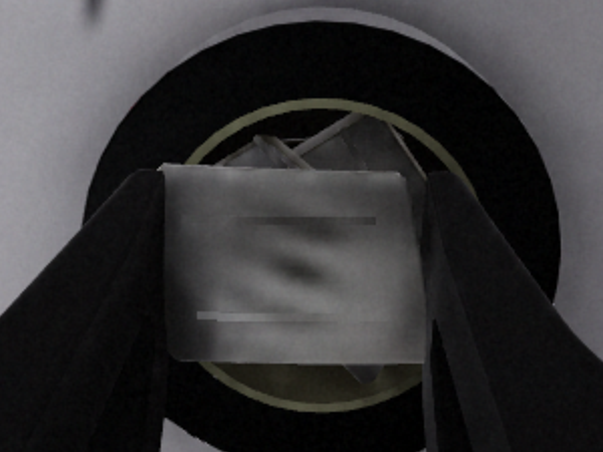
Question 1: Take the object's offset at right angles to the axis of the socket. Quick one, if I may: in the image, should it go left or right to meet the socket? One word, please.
right

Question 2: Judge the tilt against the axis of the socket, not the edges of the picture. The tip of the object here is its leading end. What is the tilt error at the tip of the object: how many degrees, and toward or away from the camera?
13° away from the camera

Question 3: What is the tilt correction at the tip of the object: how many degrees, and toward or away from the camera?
13° toward the camera

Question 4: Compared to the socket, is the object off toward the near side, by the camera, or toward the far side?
Toward the near side, 2.9 mm.

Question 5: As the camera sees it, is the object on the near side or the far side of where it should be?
the near side
